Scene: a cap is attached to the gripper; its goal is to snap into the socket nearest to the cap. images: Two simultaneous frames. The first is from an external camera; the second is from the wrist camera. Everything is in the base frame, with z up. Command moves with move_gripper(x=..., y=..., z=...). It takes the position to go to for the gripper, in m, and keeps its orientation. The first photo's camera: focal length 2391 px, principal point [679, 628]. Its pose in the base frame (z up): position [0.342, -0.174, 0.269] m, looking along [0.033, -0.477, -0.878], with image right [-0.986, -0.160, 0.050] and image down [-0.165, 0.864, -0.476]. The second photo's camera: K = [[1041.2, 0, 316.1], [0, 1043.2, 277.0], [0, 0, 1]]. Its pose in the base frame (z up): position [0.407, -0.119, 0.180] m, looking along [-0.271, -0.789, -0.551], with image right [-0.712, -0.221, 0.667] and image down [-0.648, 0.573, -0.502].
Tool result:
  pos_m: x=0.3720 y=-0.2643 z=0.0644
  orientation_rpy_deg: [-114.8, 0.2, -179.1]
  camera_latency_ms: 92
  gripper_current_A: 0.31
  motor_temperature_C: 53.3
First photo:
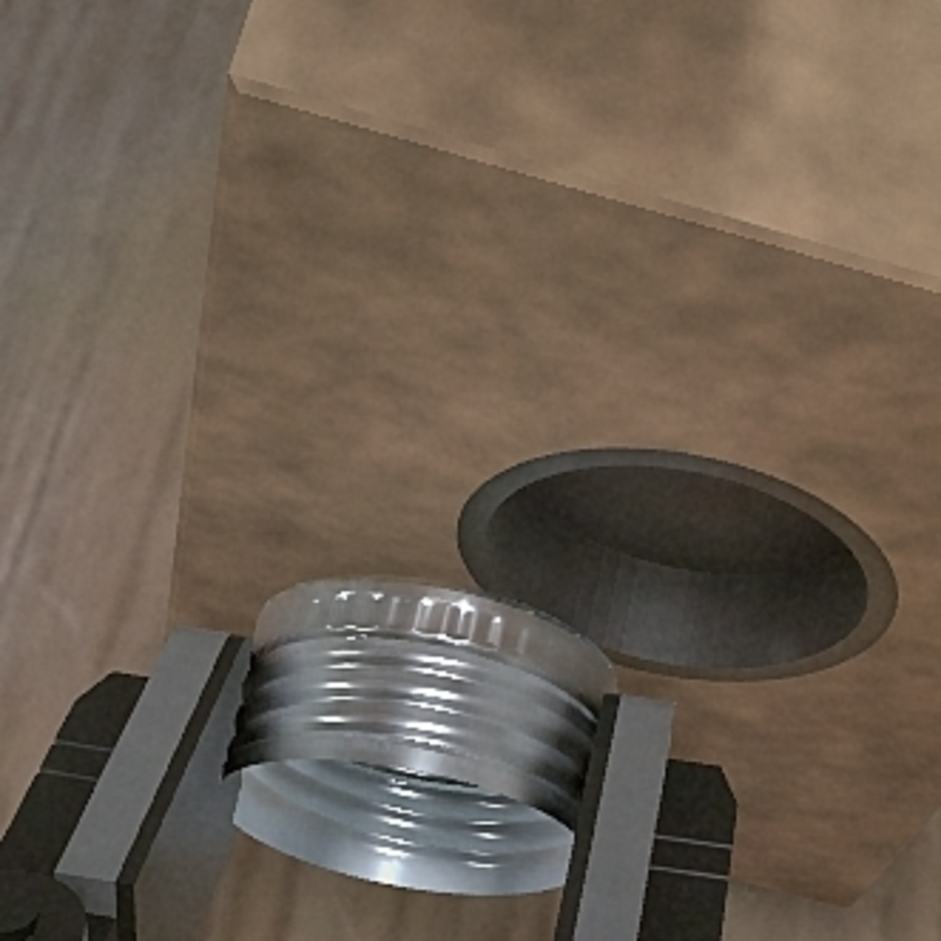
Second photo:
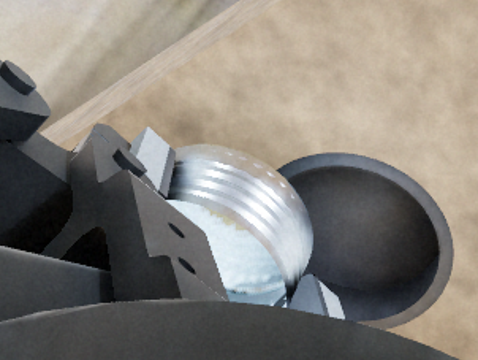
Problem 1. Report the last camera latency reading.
92 ms
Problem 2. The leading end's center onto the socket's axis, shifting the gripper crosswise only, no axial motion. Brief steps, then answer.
Now at x=0.3720 y=-0.2643 z=0.0644
Move by x=-0.0214 y=0.0000 z=0.0096
x: 0.3720 - 0.0214 = 0.3506
y: -0.2643 + 0.0000 = -0.2643
z: 0.0644 + 0.0096 = 0.0740
Answer: move_gripper(x=0.3506, y=-0.2643, z=0.0740)
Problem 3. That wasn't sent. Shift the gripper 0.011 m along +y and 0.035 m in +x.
move_gripper(x=0.4070, y=-0.2533, z=0.0644)
